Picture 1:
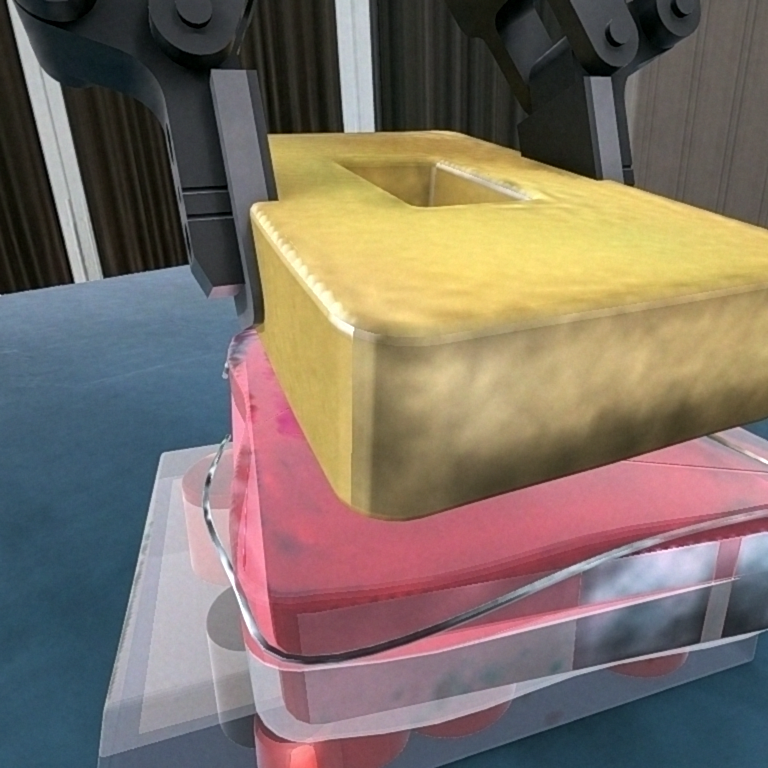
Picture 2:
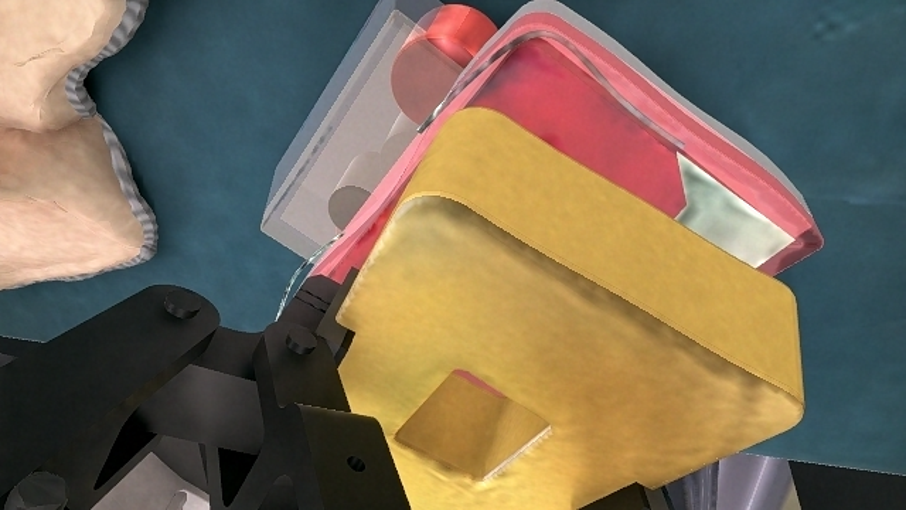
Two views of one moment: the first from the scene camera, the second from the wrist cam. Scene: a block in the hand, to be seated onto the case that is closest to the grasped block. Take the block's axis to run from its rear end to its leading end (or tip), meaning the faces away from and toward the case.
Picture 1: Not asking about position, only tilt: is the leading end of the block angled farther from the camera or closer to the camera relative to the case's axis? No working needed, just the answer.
Farther
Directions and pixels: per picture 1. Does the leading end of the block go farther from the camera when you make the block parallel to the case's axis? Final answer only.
No
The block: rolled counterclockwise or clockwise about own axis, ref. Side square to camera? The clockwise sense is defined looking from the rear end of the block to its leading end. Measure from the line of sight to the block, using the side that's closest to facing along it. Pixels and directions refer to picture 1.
Counterclockwise
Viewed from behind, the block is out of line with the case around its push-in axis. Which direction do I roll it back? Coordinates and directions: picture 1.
Clockwise
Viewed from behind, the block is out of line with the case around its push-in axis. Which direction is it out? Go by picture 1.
Counterclockwise
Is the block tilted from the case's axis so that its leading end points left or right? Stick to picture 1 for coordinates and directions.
Left
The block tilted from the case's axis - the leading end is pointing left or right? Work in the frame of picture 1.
Left
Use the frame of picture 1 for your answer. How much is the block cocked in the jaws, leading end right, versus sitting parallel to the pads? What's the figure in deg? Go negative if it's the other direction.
0
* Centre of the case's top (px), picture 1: (423, 375)
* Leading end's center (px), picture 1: (421, 301)
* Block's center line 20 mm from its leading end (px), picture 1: (428, 204)
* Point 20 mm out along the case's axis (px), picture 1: (421, 284)
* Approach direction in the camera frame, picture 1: [0.04, 0.94, 0.35]
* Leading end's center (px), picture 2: (494, 344)
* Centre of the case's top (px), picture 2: (500, 303)
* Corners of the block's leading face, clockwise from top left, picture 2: (464, 86), (817, 297), (511, 482), (298, 372)
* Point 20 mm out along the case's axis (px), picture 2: (489, 357)
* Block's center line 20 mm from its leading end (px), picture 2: (471, 417)
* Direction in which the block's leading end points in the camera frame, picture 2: [0.29, -0.69, 0.67]
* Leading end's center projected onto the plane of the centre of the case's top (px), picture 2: (503, 301)
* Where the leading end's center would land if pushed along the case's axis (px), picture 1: (422, 374)
